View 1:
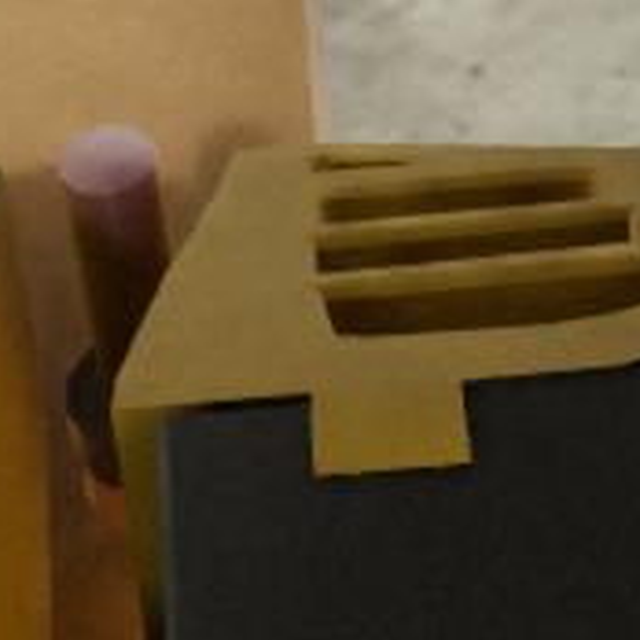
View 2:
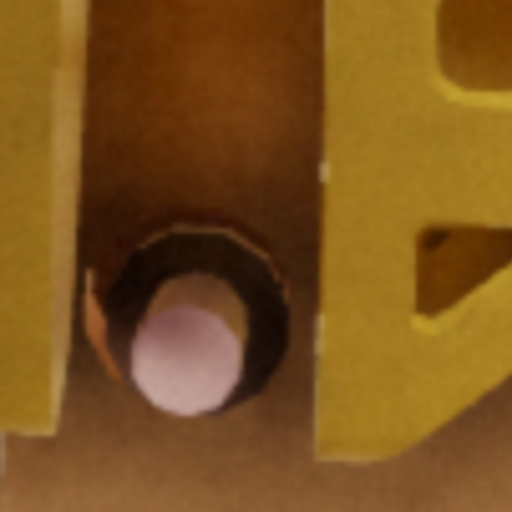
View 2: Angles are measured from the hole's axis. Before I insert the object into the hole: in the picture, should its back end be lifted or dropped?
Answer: Dropped
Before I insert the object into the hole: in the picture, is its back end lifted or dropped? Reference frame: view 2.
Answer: Lifted
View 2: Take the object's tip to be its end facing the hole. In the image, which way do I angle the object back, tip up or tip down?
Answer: Tip up
